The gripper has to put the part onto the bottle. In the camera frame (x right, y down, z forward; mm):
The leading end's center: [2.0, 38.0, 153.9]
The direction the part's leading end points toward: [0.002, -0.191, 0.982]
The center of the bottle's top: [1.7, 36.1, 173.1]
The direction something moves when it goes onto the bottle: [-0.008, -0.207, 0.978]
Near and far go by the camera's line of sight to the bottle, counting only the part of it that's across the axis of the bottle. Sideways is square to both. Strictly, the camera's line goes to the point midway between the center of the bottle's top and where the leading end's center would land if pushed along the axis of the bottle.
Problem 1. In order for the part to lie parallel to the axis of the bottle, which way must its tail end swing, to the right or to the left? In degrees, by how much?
Right, 1 degree
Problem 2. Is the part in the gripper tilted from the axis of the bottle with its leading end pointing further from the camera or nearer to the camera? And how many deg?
Further, 1 degree
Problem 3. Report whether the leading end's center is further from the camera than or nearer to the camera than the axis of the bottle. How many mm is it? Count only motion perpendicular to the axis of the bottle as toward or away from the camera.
Nearer, 2 mm
